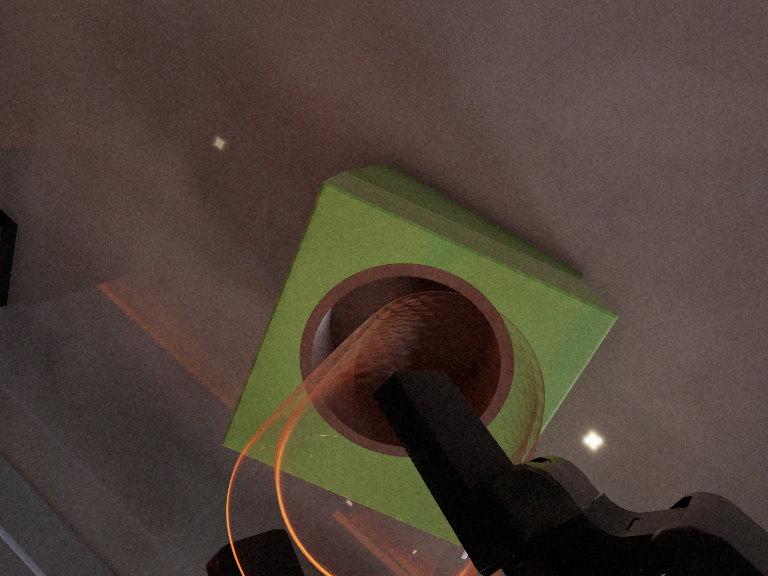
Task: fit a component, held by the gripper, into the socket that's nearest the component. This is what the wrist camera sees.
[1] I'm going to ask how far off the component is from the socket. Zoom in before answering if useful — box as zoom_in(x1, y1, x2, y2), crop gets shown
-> zoom_in(230, 146, 660, 576)
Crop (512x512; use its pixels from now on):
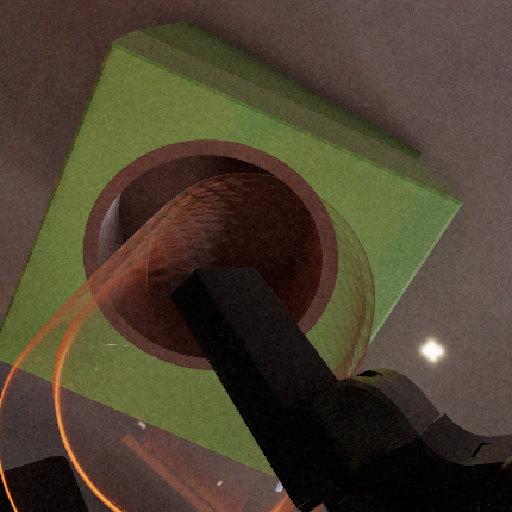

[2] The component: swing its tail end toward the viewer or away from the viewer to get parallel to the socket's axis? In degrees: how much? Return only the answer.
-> away, 7 degrees

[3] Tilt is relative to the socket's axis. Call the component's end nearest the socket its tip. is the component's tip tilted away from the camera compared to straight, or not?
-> yes

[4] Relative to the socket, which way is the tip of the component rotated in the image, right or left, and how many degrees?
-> Right, 14 degrees

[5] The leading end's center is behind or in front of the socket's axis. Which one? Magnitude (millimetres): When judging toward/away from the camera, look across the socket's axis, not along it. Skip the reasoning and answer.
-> behind, 2.6 mm

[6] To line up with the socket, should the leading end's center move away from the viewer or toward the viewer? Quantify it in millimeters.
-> toward, 2.6 mm

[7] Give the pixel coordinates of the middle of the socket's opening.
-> (208, 262)

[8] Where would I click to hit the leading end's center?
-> (250, 288)

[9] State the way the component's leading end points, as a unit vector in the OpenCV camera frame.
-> [0.33, -0.17, 0.93]

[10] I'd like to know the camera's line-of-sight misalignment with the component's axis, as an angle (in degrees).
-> 25 degrees

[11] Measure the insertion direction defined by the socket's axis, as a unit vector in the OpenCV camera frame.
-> [0.09, -0.31, 0.95]

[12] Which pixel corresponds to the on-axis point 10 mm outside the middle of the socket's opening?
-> (206, 276)

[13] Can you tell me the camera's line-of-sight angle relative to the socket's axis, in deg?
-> 27 degrees

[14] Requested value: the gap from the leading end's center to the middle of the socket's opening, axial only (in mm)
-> 11.6 mm

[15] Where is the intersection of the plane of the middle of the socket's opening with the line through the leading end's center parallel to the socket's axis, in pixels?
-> (249, 271)

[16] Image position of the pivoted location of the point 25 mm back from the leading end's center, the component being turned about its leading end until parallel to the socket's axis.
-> (252, 332)
